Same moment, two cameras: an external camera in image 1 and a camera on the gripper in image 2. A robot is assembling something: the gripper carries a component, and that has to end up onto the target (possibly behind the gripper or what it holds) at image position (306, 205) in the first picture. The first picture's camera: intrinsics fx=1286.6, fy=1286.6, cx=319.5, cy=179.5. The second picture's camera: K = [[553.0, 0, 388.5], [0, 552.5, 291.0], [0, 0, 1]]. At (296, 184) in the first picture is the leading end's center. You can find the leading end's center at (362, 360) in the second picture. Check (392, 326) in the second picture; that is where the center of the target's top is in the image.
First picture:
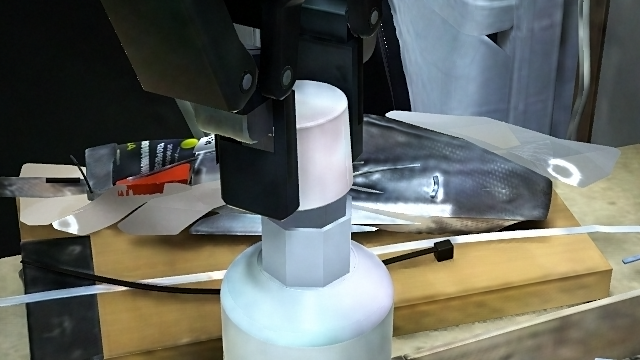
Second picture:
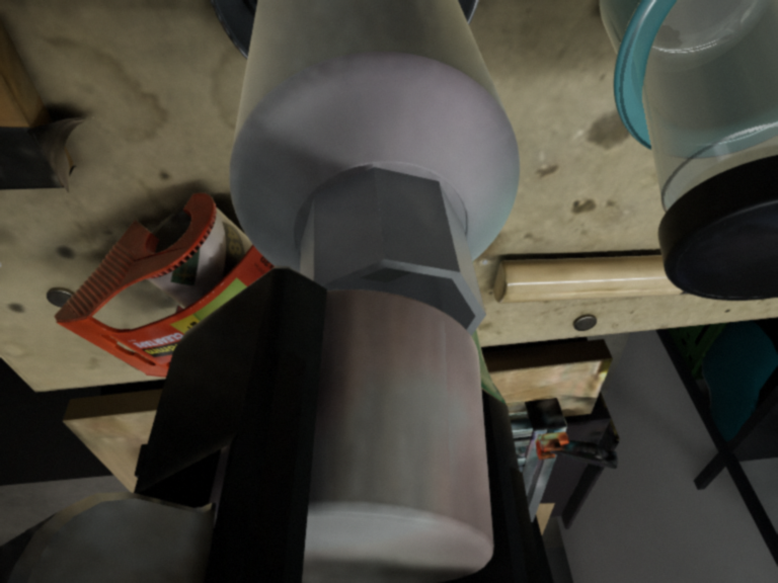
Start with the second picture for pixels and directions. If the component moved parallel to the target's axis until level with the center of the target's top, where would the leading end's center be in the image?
(360, 335)

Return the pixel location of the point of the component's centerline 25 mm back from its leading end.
(347, 552)

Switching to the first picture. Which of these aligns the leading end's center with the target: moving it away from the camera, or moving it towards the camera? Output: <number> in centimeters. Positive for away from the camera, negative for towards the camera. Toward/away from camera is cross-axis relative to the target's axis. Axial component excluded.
-0.41

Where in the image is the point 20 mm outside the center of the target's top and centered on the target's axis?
(306, 145)

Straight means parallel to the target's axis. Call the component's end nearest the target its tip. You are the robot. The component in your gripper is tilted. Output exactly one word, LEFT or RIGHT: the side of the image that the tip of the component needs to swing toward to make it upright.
LEFT

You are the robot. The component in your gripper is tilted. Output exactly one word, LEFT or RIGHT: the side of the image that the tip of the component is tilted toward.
RIGHT

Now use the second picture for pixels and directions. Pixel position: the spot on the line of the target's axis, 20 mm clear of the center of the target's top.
(408, 457)

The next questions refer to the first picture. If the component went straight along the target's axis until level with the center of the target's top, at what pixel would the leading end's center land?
(296, 197)

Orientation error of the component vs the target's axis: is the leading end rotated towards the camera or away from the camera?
towards

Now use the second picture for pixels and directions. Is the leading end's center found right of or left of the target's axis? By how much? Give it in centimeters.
left, 0.48 cm

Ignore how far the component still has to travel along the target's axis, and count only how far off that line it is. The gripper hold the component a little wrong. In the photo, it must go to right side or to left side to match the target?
Right side
